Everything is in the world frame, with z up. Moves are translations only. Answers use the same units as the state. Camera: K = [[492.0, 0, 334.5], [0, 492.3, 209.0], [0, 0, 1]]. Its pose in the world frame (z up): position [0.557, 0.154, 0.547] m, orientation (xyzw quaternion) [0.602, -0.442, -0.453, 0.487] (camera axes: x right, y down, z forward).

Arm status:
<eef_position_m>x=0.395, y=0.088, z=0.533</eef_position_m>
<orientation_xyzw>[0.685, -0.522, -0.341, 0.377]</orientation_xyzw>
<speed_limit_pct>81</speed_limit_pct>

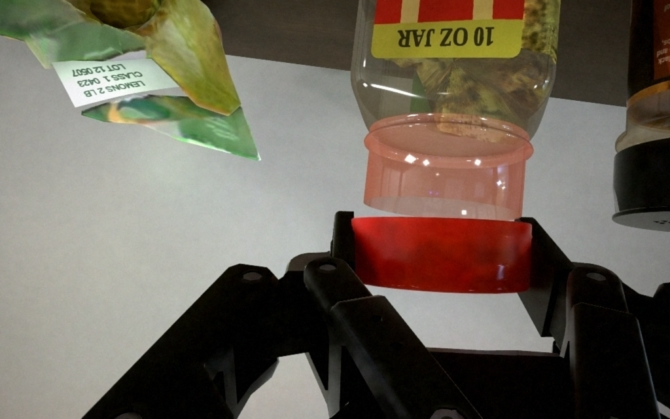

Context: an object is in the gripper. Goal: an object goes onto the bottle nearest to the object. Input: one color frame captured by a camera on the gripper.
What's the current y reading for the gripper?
0.088
